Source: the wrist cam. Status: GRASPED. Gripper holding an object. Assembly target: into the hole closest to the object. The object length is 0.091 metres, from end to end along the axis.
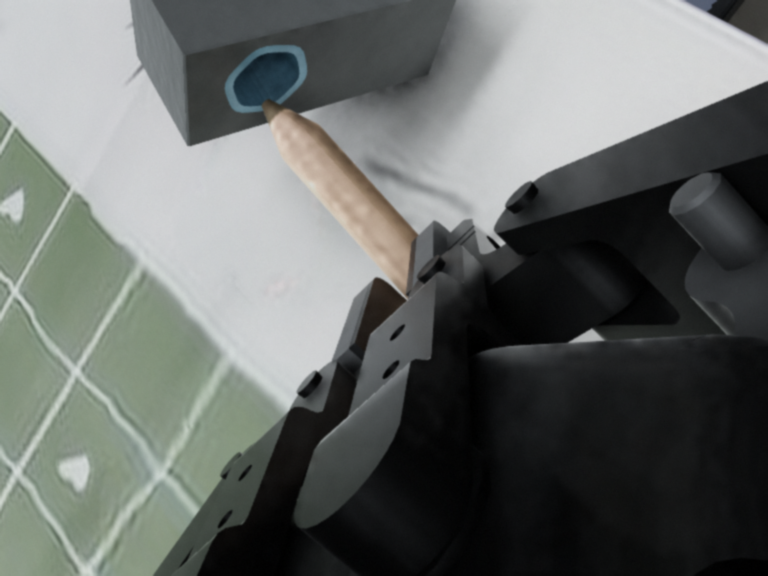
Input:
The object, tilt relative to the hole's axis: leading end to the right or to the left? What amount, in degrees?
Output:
left, 10 deg
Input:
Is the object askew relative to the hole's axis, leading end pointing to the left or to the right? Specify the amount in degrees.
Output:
left, 10 deg
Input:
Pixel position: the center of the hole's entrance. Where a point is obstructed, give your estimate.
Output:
(267, 80)
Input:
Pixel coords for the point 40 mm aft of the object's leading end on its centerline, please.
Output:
(377, 227)
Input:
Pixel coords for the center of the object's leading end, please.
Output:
(265, 103)
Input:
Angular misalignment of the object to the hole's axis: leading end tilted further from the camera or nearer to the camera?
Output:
nearer
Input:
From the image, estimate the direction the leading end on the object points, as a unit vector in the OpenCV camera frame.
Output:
[-0.66, -0.74, 0.09]
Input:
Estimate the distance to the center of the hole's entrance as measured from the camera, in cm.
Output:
16.9 cm
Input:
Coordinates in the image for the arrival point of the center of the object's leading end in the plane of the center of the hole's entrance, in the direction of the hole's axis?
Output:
(259, 93)
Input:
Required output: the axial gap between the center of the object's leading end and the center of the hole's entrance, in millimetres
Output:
3 mm
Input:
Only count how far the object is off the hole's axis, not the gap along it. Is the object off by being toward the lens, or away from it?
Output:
Away from the lens, 3 mm.
